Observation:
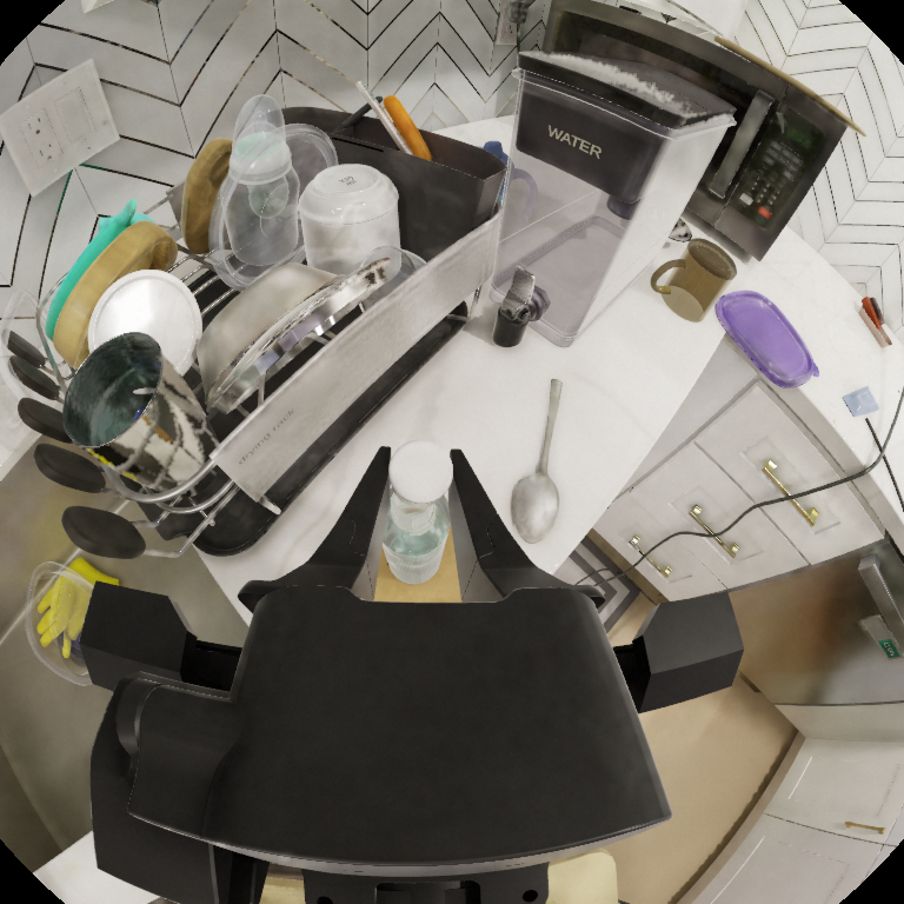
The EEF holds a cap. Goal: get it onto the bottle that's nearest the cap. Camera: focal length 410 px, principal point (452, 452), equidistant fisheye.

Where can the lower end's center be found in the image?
(419, 478)

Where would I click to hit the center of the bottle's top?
(412, 499)

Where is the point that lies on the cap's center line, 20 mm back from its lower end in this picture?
(420, 471)

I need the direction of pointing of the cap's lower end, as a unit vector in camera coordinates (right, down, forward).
[-0.09, 0.18, 0.98]

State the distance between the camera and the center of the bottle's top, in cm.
17.0 cm

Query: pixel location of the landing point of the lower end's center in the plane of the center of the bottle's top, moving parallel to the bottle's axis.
(419, 487)

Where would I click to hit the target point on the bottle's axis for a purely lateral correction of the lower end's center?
(412, 490)

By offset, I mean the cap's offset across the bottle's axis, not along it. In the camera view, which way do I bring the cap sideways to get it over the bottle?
To the left

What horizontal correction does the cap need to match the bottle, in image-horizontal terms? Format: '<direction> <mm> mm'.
left 3 mm

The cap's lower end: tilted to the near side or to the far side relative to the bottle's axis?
Far side

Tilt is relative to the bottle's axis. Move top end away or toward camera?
away

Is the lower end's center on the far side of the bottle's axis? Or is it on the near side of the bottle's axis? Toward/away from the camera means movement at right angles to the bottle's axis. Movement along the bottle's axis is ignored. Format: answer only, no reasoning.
Far side

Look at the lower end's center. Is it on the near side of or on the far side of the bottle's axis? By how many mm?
Far side, 5 mm

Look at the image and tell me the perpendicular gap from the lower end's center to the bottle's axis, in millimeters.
6 mm
